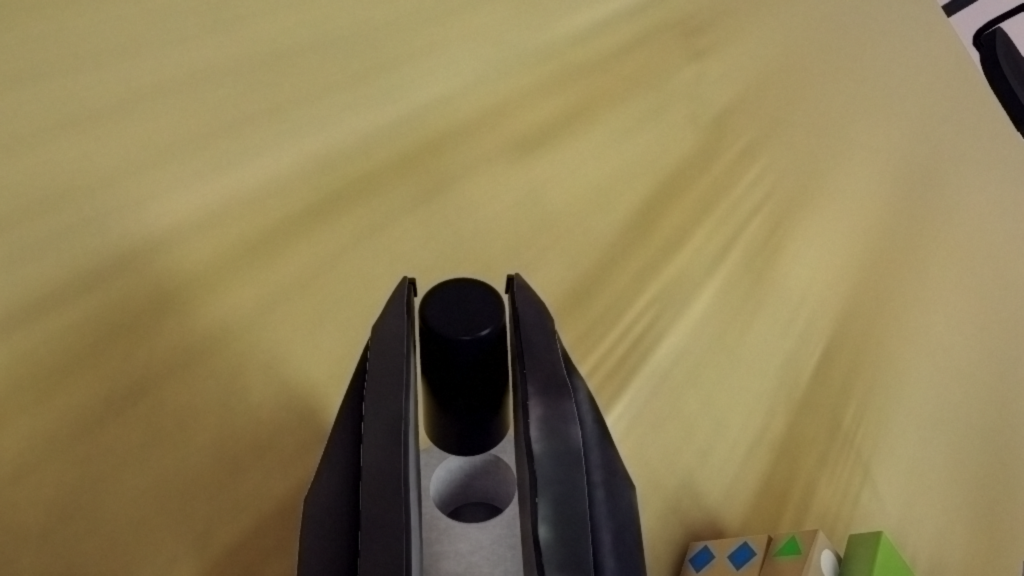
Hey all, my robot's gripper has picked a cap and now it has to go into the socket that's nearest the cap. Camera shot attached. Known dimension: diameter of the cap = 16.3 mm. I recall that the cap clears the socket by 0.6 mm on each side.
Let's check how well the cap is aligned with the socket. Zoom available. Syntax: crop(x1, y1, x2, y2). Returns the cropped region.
crop(260, 136, 700, 576)
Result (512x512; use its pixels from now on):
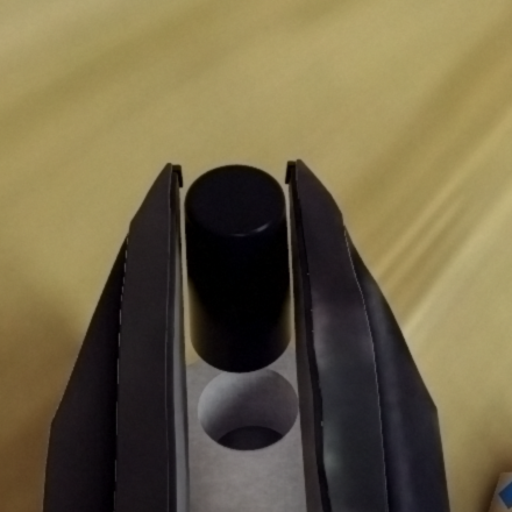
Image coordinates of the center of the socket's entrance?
(248,406)
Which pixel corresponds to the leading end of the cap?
(241,329)
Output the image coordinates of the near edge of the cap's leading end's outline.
(243,374)
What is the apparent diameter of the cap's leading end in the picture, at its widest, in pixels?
103 px
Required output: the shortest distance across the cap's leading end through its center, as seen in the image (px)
85 px
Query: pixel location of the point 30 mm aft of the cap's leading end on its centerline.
(234,199)
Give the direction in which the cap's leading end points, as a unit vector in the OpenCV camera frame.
[-0.02, 0.71, 0.70]
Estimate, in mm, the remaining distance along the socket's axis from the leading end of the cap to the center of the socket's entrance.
19.8 mm
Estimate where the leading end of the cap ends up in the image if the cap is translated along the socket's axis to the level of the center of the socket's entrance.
(246,405)
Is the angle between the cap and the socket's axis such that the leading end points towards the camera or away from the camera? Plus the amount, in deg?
Away, 6 deg
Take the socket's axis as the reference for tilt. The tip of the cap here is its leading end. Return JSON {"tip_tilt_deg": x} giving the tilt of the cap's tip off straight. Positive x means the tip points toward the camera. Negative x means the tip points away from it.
{"tip_tilt_deg": -6}
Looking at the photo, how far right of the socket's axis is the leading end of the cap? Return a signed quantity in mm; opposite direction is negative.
-0.3
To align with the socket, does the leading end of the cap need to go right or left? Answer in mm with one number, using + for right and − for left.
0.3
